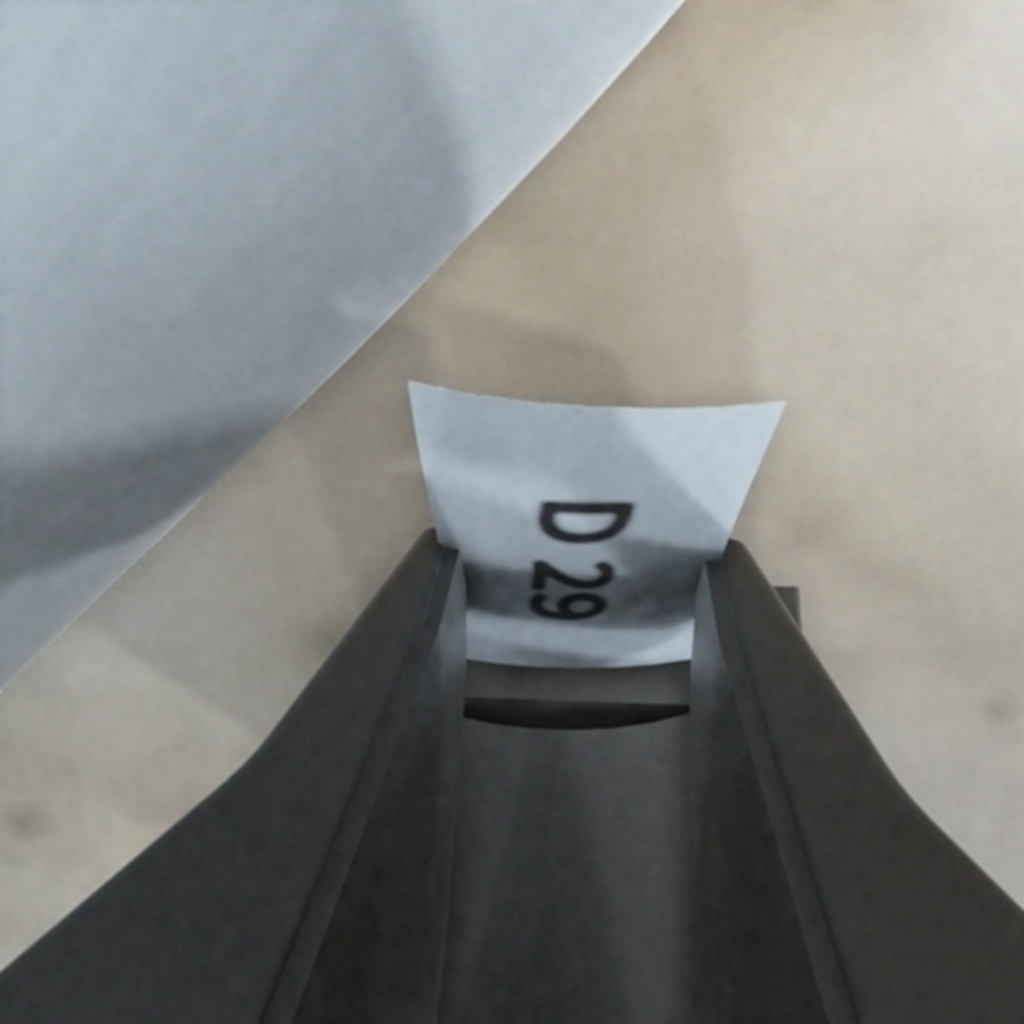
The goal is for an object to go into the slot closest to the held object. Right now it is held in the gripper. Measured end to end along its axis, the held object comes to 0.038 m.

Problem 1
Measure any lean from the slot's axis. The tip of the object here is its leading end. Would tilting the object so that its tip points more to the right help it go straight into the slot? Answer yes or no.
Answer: yes
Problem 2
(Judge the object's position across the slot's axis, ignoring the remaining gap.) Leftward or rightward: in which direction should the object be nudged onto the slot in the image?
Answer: Leftward
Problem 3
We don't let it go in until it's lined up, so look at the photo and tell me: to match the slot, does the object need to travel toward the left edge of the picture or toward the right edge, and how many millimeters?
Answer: Toward the left edge, 1 mm
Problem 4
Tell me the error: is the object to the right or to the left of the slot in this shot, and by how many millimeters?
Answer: To the right, 1 millimeter
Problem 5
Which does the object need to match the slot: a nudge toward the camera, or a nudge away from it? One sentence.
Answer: It needs a nudge toward the camera.
